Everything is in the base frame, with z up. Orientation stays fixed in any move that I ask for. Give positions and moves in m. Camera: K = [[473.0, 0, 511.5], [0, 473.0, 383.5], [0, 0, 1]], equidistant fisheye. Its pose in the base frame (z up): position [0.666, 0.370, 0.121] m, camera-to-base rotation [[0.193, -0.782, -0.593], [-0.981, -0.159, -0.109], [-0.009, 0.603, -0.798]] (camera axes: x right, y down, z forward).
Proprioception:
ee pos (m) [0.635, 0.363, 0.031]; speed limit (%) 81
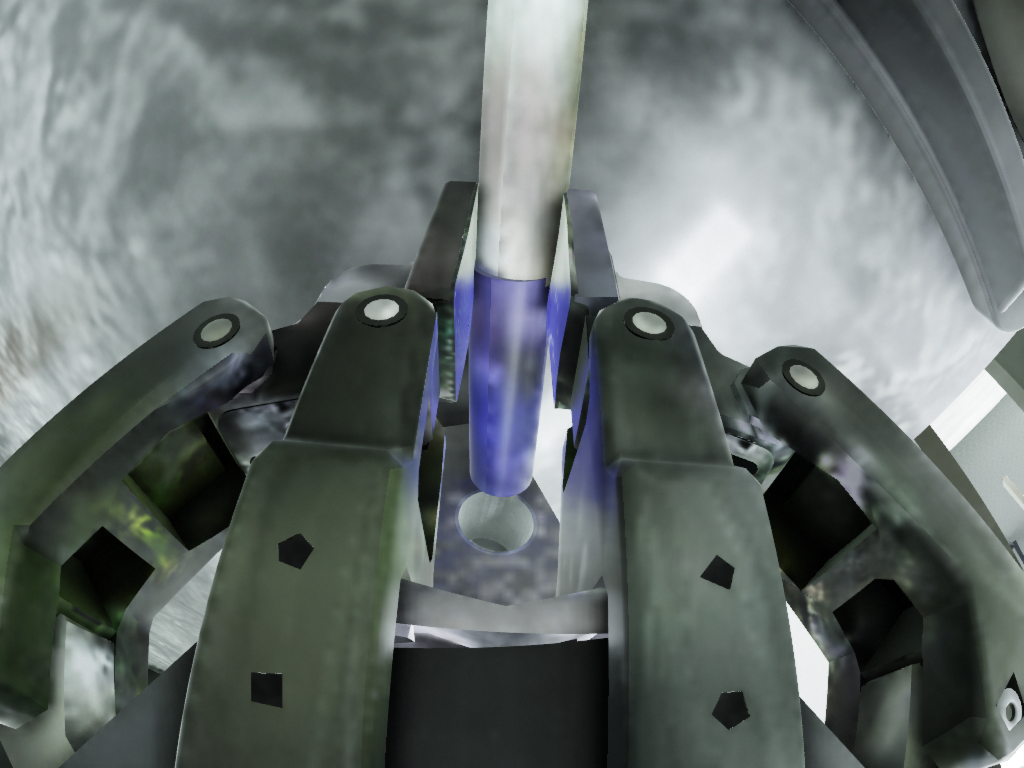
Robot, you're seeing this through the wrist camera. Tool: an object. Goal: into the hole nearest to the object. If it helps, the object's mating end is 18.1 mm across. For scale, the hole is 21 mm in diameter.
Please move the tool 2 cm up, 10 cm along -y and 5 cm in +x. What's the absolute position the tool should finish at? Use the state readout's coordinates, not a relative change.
[0.685, 0.263, 0.051]

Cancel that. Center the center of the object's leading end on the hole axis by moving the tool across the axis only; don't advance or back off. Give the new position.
[0.635, 0.363, 0.042]

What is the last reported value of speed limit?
81%
